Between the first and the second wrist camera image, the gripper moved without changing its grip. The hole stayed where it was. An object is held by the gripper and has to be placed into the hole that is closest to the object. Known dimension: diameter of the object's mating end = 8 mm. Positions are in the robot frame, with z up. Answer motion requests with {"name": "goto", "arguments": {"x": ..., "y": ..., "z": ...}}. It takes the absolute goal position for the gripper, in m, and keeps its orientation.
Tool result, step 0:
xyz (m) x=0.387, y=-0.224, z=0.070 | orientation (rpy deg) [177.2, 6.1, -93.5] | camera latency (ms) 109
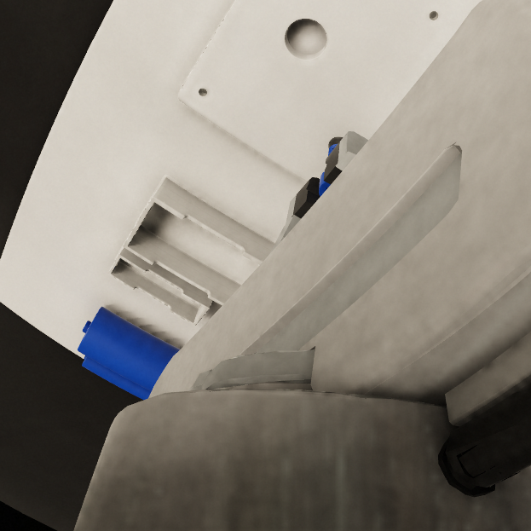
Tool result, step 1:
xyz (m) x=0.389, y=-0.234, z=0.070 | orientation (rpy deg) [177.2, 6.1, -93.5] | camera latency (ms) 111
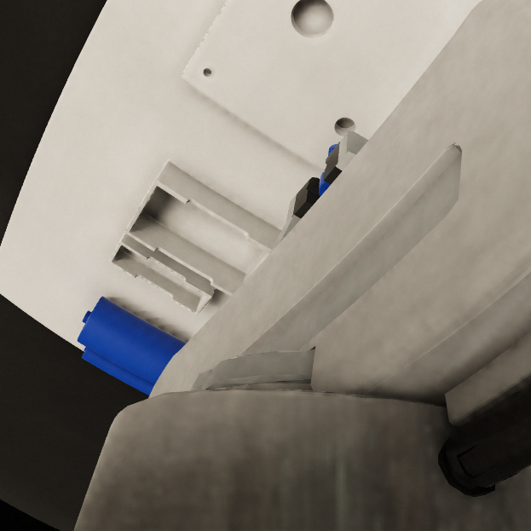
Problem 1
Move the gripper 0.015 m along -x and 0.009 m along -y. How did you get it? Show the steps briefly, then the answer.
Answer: Now at x=0.389, y=-0.234, z=0.070
Move by x=-0.015, y=-0.009, z=0.000
x: 0.389 - 0.015 = 0.374
y: -0.234 - 0.009 = -0.243
z: 0.070 + 0.000 = 0.070
So: {"name": "goto", "arguments": {"x": 0.374, "y": -0.243, "z": 0.070}}

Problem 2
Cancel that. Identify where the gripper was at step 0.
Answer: x=0.387, y=-0.224, z=0.070

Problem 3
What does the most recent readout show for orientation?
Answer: [177.2, 6.1, -93.5]
